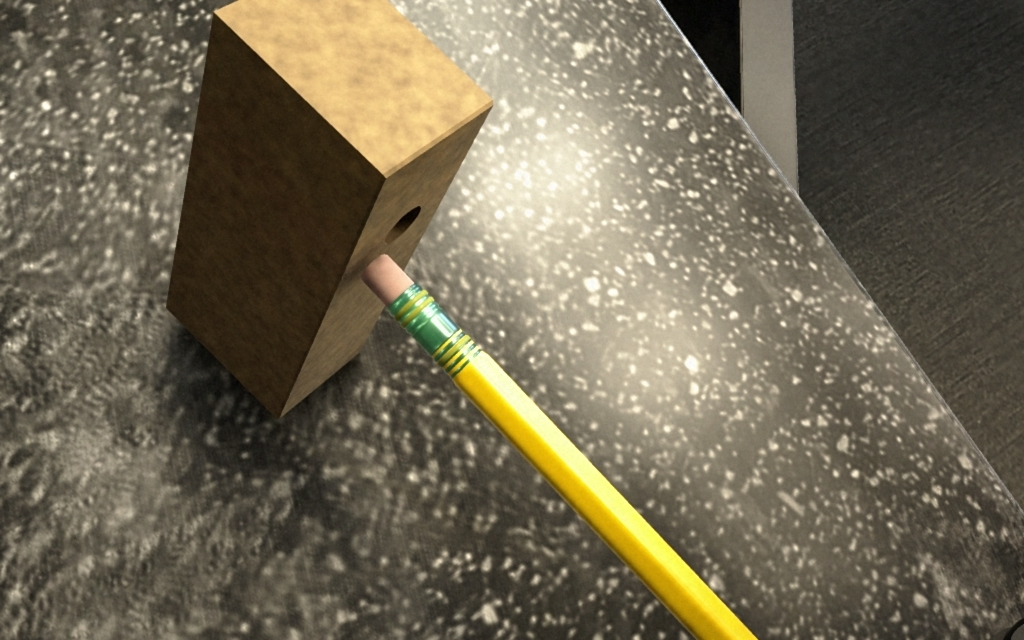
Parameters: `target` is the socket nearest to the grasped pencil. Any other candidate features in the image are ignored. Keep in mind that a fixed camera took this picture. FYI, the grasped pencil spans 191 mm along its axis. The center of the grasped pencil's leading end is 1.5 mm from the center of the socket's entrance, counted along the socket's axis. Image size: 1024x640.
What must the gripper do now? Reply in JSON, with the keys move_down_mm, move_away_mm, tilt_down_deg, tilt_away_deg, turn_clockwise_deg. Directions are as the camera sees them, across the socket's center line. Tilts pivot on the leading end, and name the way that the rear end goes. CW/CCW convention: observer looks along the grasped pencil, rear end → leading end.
{"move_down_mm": -8.6, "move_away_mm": 2.3, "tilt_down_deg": -2, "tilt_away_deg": -4, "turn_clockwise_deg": 0}
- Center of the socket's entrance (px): (402, 225)
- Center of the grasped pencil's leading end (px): (371, 264)
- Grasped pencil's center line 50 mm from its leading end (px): (572, 475)
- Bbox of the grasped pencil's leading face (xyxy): [358, 252, 385, 277]
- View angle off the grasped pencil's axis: 81°
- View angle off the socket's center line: 77°
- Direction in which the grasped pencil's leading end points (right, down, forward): [-0.69, -0.73, 0.01]
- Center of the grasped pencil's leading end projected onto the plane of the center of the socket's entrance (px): (365, 258)
